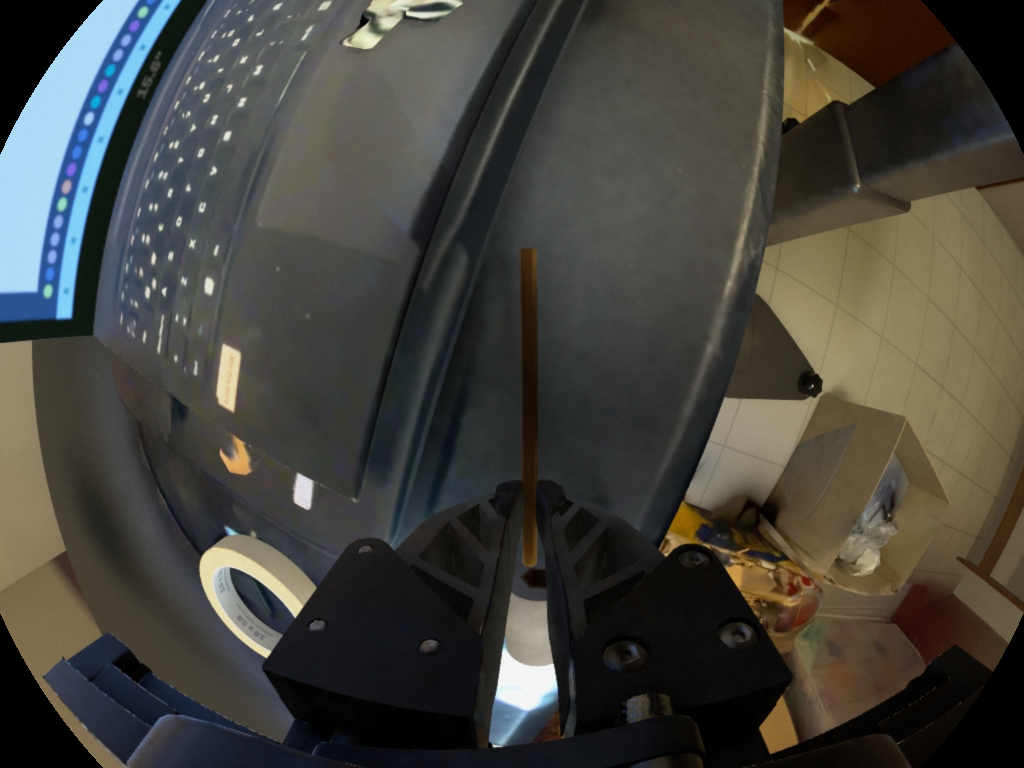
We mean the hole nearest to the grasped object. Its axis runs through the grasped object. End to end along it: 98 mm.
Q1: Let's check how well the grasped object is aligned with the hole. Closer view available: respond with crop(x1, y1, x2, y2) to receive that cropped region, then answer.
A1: crop(470, 490, 600, 620)
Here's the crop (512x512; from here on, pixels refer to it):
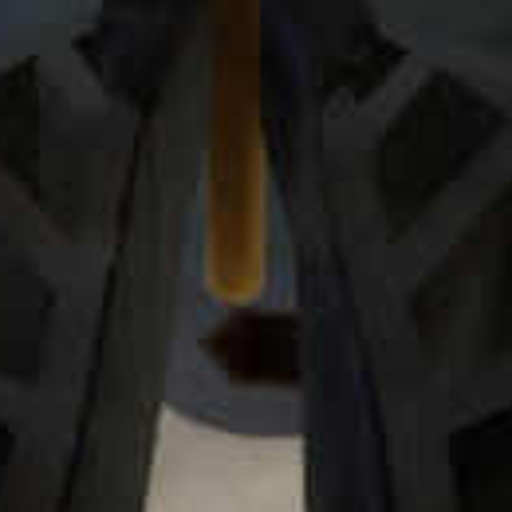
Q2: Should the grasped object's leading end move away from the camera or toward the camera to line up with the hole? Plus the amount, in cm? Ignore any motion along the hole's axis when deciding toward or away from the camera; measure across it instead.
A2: away, 0.17 cm
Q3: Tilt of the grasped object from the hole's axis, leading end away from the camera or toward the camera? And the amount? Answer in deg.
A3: 0°
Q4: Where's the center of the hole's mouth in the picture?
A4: (274,347)
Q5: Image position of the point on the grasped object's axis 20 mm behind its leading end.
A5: (236,86)
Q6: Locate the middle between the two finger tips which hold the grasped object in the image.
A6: (236,51)
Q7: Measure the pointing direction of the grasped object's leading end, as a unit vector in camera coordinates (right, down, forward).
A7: [0.02, 0.98, 0.17]
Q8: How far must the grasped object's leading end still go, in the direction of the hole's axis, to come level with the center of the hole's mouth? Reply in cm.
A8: 0.81 cm
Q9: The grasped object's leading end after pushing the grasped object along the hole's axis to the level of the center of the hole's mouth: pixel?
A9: (234,359)
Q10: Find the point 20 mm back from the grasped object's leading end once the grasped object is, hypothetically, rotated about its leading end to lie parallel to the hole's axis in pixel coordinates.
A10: (236,87)
